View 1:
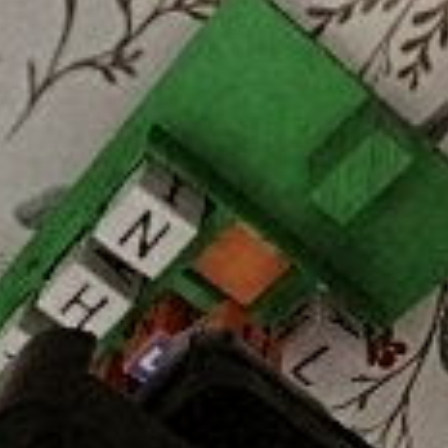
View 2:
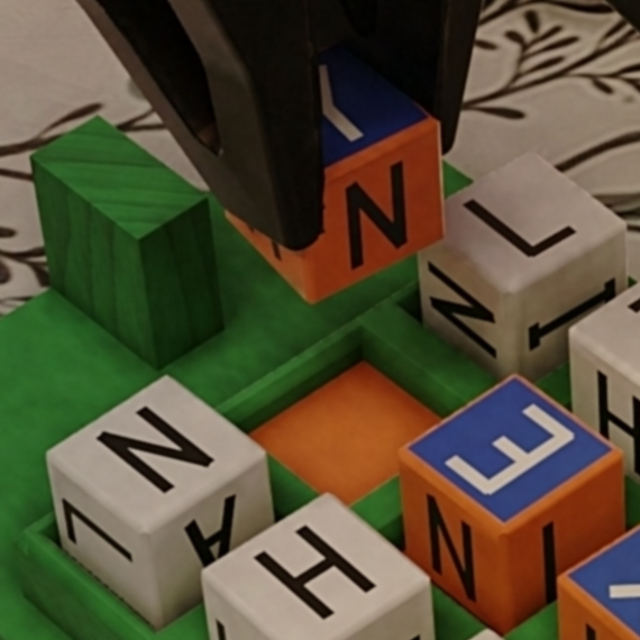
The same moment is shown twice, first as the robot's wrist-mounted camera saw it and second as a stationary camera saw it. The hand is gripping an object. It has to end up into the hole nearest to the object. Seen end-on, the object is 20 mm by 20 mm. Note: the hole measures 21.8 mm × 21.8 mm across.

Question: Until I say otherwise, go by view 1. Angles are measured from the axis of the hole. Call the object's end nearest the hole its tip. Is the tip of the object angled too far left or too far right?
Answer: Too far right
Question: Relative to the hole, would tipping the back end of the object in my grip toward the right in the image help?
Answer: Yes
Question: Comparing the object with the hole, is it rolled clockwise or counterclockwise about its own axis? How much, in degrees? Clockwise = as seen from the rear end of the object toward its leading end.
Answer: Clockwise, 7 degrees
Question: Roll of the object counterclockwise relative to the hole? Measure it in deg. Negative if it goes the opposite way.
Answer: -7
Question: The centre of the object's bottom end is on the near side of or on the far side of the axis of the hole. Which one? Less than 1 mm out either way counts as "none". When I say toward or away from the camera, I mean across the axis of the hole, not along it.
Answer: none
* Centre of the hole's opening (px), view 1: (239,272)
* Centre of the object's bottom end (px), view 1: (228,343)
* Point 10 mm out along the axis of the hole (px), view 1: (236,292)
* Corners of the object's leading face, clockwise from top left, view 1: (171,337), (230,296), (286,350), (226,388)
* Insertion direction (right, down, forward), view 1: [0.12, -0.47, 0.88]
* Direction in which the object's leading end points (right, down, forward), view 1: [0.15, -0.49, 0.86]
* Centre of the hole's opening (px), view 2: (351,415)
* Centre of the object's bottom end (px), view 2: (335,229)
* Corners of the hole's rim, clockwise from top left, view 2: (222,414), (361,325), (482,415), (341,509)
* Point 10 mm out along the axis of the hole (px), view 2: (346,358)
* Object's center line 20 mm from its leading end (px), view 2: (325,107)
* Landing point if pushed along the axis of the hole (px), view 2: (353,415)
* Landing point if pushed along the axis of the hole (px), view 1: (239,273)
